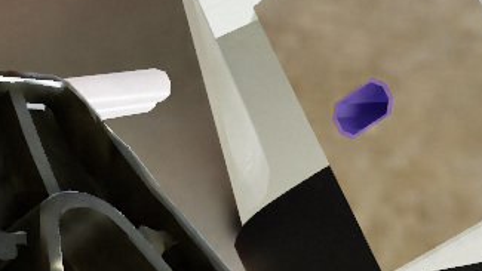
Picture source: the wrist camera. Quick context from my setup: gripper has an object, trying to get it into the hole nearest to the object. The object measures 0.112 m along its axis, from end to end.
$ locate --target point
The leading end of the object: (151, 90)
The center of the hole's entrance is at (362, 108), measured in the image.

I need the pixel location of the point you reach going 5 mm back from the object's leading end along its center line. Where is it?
(117, 94)

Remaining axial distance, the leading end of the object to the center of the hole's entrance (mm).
32.1 mm

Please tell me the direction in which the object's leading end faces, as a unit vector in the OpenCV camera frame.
[0.70, -0.09, 0.71]

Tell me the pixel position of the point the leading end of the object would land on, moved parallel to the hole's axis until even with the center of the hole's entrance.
(346, 84)

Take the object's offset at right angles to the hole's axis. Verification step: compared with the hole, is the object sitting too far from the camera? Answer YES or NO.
YES

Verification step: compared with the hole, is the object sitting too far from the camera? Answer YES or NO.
YES

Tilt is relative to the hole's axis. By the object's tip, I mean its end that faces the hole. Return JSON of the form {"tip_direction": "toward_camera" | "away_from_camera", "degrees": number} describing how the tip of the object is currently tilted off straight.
{"tip_direction": "away_from_camera", "degrees": 2}

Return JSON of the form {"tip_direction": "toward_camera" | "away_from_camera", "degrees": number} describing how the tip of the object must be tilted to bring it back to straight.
{"tip_direction": "toward_camera", "degrees": 2}

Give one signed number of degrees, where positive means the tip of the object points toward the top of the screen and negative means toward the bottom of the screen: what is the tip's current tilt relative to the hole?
4

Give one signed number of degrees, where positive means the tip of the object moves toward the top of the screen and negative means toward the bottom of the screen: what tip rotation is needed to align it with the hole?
-4
